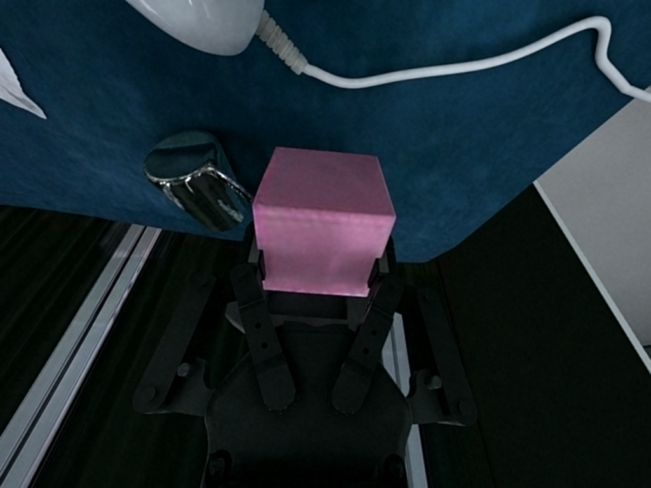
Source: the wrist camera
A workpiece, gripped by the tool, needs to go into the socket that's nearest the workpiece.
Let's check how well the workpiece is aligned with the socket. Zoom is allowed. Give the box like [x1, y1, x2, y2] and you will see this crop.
[150, 130, 410, 390]
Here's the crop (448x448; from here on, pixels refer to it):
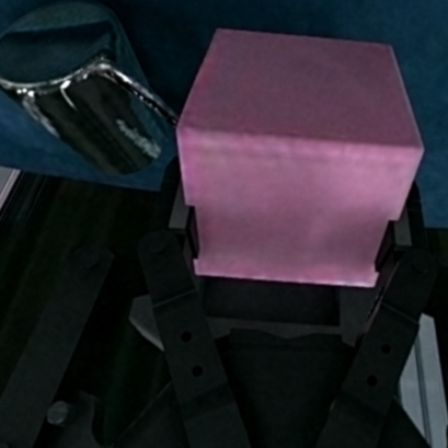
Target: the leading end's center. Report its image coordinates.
(288, 217)
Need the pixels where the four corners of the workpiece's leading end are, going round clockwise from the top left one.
(221, 162), (359, 174), (374, 287), (195, 275)
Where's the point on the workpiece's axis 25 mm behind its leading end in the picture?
(293, 176)
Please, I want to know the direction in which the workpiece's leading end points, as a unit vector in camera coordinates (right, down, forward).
[-0.10, 0.72, 0.69]
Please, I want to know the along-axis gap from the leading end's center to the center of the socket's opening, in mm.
40
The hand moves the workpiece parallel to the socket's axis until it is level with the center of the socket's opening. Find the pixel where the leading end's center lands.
(284, 256)
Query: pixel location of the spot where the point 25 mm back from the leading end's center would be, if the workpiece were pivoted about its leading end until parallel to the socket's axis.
(293, 186)
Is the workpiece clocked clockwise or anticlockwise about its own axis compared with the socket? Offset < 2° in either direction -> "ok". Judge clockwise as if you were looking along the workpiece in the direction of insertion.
ok
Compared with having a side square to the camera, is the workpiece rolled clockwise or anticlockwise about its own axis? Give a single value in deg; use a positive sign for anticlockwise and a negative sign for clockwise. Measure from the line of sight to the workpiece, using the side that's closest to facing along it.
3
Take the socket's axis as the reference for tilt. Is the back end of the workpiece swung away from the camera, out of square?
Yes
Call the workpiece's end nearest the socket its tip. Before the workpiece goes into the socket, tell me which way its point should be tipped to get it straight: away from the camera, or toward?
Away
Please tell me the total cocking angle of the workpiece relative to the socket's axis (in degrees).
13
